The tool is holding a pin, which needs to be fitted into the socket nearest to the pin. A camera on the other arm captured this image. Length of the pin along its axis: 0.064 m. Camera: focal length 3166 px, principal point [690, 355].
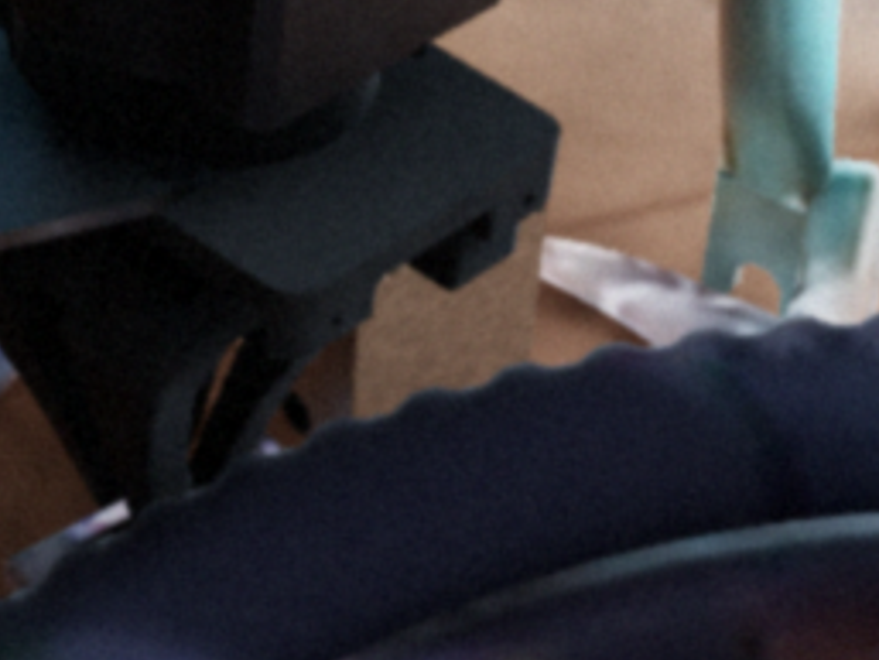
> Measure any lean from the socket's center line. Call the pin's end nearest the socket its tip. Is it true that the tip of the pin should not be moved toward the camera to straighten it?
No
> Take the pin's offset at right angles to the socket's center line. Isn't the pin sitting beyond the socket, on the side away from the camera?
Yes
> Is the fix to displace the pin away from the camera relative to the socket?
No
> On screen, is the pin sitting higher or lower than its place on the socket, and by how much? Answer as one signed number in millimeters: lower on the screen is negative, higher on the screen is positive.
-3.9 mm
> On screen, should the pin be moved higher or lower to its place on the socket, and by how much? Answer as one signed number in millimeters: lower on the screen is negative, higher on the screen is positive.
+3.9 mm
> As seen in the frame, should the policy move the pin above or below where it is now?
Above
